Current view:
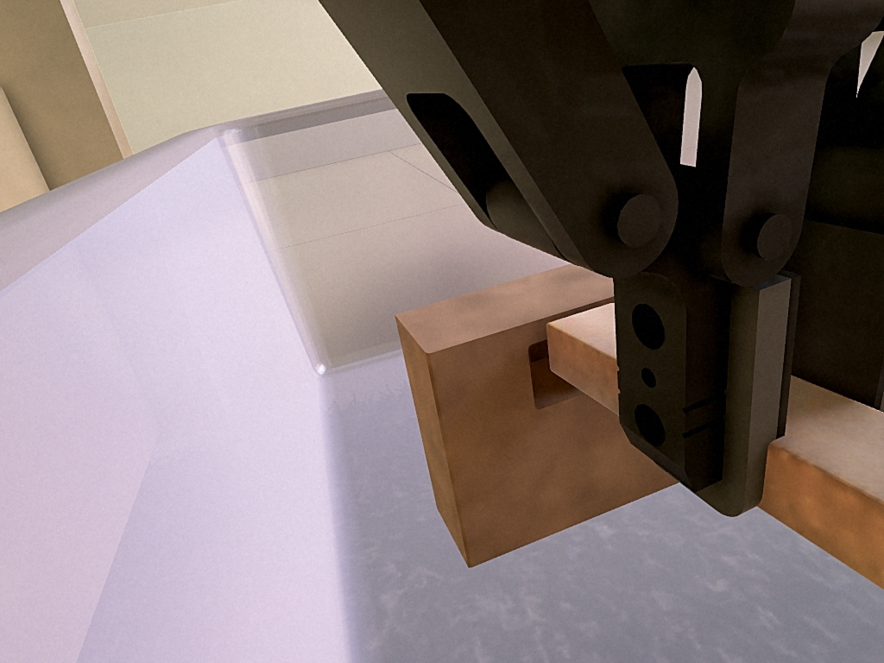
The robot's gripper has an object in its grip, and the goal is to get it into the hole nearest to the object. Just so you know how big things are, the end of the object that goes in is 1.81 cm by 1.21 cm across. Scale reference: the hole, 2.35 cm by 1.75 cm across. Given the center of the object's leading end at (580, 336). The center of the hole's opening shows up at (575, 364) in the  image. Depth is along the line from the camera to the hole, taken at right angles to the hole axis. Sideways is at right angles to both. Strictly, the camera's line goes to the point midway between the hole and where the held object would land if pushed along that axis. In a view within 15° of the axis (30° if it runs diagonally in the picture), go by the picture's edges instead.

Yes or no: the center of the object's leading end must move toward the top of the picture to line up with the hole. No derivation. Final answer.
No

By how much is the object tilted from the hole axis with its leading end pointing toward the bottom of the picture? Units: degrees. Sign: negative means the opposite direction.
+3

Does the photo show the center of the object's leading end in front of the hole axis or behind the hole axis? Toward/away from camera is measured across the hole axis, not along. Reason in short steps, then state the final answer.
Leading end at (580, 336), hole at (575, 364)
Gap along the axis ≈ 2.0 mm
Pushed straight in, it lands at (576, 333)
Its miss has a component of 18.1 px toward the viewer
Scale that way ≈ 3.39 px/mm
Offset = 18.1 / 3.39 = 5.3 mm
So: In front

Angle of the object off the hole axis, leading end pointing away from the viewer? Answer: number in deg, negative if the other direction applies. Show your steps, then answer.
Leading end at (580, 336)
50 mm back along its center line: (770, 437)
If it were straight, that would be at (755, 449)
The difference has a component of 4.7 px away from the viewer
At about 4.1 px/mm, that's 4.7 / 4.1 = 1.1 mm
Its tail end leans asin(1.1 / 50) = 1° that way, so its leading end points toward the viewer
So: -1

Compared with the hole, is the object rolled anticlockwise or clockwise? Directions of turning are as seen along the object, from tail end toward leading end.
Clockwise

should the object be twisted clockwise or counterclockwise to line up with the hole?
counterclockwise
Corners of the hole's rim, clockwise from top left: (527, 345), (617, 316), (620, 381), (535, 410)
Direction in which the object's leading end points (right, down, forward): [-0.38, -0.31, 0.87]
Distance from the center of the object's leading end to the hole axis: 8.0 mm
